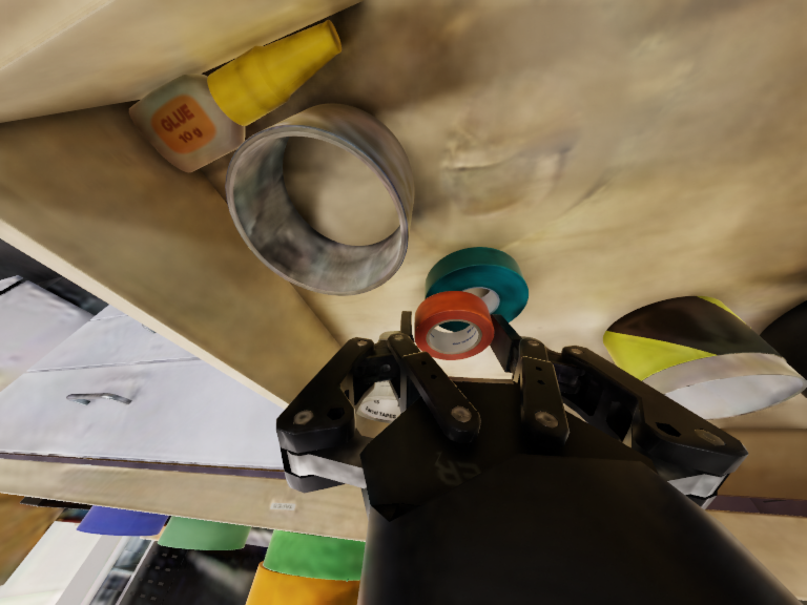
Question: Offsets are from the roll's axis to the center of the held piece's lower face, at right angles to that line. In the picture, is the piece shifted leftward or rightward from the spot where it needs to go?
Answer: It's shifted leftward.
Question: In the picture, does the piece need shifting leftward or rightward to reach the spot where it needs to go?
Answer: It needs shifting rightward.
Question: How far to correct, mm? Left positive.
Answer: -17.9 mm
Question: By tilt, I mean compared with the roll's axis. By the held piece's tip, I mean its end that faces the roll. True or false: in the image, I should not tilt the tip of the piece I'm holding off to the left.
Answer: True
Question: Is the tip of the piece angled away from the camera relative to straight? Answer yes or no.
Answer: yes
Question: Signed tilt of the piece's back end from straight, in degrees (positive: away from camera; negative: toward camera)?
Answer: -4.1°
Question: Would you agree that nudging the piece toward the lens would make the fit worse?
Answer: No
